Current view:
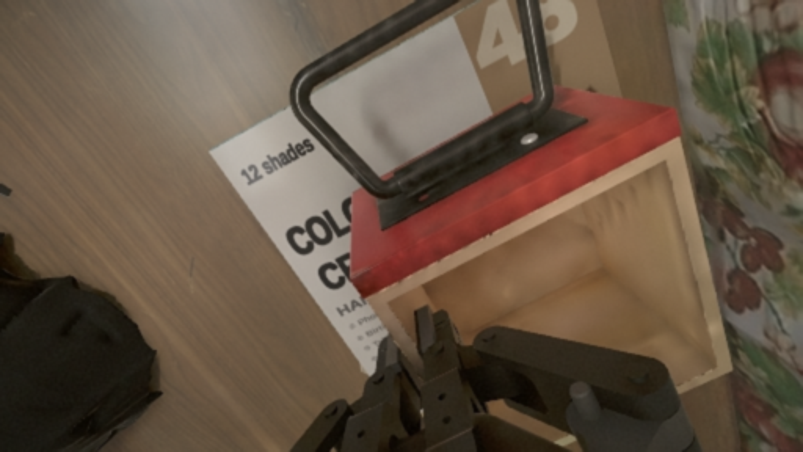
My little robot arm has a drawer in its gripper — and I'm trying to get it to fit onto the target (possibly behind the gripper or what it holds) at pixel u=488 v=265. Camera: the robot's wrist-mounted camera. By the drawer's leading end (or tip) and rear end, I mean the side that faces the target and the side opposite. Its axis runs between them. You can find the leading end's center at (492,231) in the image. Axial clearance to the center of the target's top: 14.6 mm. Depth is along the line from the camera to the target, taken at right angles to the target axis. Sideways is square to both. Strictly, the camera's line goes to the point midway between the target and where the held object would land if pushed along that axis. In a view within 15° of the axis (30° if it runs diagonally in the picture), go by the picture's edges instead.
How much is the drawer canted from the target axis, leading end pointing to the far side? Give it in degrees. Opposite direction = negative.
-1
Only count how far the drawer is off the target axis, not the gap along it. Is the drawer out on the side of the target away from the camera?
No
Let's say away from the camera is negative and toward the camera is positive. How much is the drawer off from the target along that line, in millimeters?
+27 mm
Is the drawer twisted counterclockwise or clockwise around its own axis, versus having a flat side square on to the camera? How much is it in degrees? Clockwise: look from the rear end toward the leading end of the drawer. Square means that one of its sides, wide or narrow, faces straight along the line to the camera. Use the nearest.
9° clockwise
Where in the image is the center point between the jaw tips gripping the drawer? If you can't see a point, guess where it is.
(420,337)
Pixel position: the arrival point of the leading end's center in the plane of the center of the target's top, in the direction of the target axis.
(485,222)
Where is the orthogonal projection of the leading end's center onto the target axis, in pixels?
(495,276)
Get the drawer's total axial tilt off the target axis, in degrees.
1
